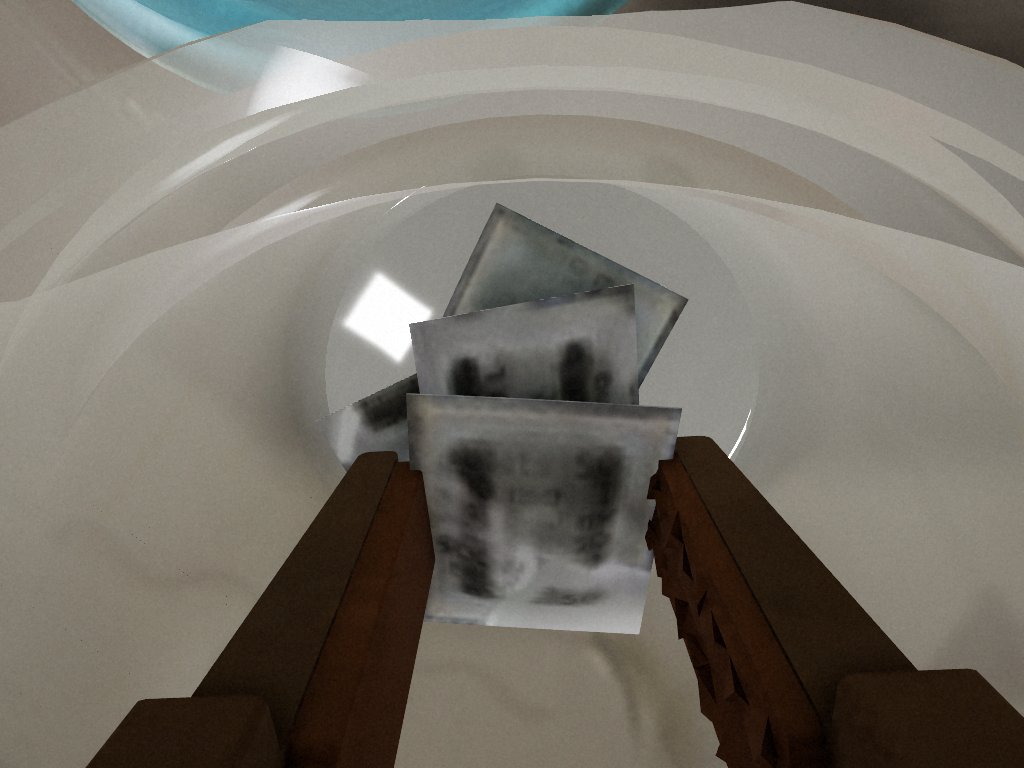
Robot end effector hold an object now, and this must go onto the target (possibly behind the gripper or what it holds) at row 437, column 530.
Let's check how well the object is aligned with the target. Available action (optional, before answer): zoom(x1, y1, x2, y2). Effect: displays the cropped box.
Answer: zoom(320, 250, 730, 660)
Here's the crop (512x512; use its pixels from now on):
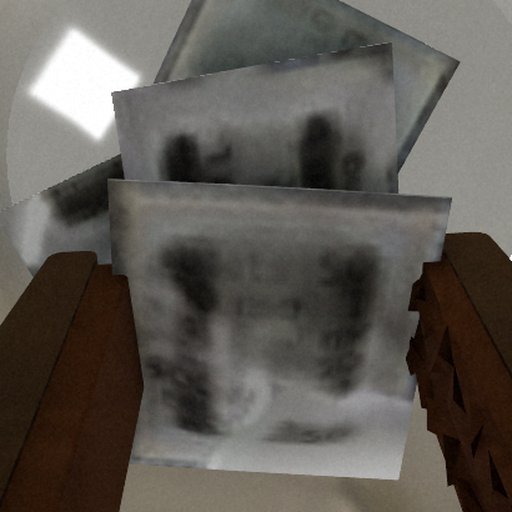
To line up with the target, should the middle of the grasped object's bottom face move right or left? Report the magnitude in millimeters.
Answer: 0 mm
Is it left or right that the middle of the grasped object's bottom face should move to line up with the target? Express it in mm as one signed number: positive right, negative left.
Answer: 0
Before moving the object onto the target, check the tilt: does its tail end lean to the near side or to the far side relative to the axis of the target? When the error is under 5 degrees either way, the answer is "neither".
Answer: far side
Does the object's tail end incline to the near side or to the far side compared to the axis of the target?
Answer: far side
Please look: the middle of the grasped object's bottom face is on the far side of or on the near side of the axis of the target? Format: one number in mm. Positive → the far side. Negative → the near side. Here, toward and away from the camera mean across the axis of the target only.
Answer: 7
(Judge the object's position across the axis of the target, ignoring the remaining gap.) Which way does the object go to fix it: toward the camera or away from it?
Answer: Toward the camera, 7 mm.
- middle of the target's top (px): (263, 234)
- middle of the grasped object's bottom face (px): (268, 331)
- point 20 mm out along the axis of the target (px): (263, 348)
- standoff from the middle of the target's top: 7 mm
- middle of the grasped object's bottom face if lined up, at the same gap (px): (263, 265)
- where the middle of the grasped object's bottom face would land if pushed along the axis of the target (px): (268, 295)
